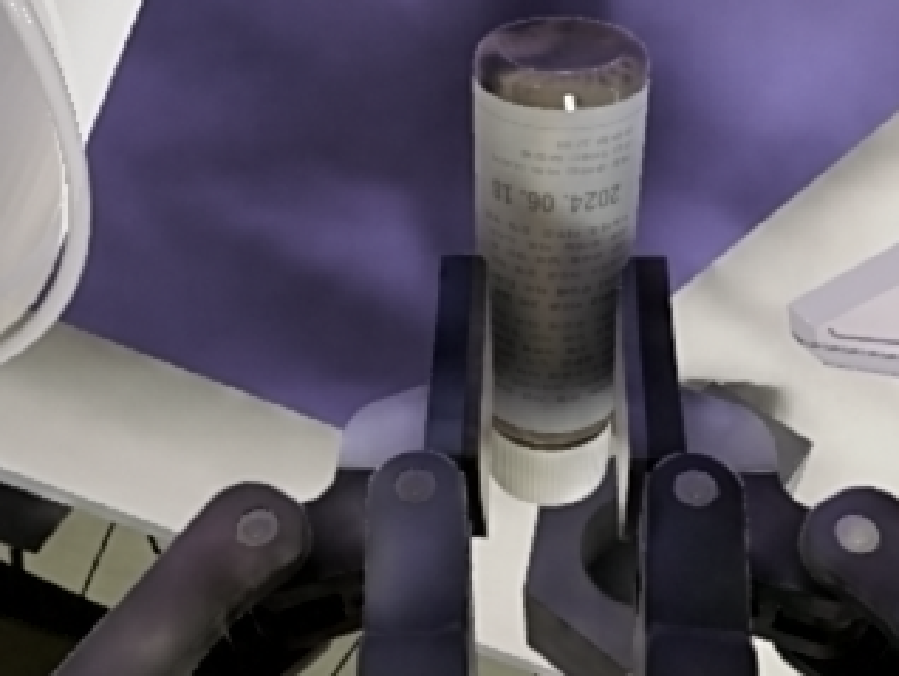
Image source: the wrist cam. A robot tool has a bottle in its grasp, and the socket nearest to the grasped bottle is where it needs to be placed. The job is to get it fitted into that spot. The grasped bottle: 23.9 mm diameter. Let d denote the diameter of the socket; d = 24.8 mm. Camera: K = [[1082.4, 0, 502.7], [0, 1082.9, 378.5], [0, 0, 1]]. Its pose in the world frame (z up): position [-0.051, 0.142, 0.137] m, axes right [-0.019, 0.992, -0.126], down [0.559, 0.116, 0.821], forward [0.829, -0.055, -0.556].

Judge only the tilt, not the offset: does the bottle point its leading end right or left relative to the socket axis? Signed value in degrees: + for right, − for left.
-0.6
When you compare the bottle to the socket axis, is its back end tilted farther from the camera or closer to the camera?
farther
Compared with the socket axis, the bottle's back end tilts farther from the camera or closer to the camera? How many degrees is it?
farther, 16.6°
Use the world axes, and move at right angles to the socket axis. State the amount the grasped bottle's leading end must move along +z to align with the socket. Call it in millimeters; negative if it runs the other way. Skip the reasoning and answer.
1.8
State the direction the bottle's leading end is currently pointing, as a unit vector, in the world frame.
[0.96, 0.05, 0.29]
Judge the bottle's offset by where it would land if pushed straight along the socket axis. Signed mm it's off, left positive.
18.8 mm
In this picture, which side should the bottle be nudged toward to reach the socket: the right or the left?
It should be nudged toward the right.
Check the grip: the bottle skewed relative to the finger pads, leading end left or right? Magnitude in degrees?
left, 1.1°
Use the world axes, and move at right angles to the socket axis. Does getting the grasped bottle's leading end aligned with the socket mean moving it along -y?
no
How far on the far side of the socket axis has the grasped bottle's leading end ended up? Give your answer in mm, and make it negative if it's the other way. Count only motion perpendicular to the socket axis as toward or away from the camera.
2.2
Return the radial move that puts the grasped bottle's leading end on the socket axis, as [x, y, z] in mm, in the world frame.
[-1.2, 18.8, 1.8]
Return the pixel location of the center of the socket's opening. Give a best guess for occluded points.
(642, 549)
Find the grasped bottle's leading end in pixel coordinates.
(546, 465)
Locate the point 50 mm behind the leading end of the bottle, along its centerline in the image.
(555, 224)
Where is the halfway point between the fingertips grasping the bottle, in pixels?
(554, 300)
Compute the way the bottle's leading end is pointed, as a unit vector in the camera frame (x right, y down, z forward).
[0.00, 0.78, 0.63]
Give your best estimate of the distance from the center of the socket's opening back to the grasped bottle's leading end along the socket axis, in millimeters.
26.4 mm
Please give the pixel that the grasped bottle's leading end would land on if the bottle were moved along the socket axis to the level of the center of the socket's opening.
(548, 531)
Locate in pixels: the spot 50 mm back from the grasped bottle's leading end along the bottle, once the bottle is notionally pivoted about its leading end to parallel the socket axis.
(543, 289)
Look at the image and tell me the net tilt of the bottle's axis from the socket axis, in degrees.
16.6°
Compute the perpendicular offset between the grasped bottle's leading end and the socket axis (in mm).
19.0 mm
